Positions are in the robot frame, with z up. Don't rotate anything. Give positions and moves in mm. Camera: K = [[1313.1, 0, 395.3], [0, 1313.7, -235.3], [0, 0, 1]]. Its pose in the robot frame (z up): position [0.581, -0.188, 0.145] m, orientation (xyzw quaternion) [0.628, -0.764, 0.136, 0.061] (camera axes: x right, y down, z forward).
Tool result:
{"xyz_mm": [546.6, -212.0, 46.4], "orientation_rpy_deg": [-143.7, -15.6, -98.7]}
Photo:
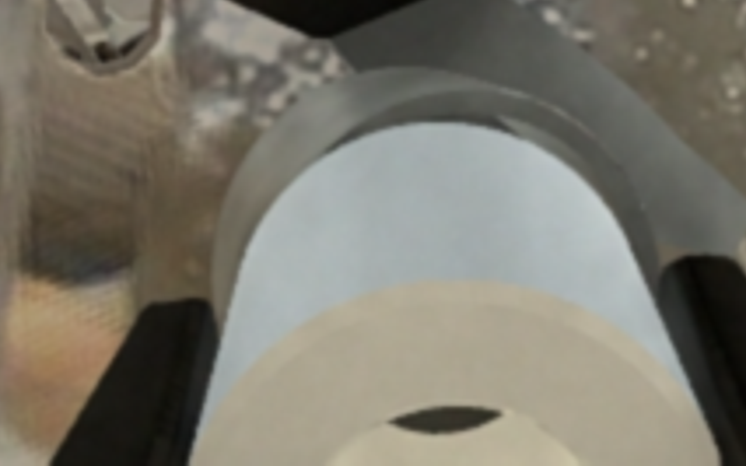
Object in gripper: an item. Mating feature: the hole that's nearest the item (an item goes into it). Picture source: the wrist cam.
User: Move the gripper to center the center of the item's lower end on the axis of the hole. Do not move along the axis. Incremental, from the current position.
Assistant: [-2.5, -4.0, 0.0]

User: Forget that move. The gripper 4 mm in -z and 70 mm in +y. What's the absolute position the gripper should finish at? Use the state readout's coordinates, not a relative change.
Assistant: [546.6, -142.0, 42.4]
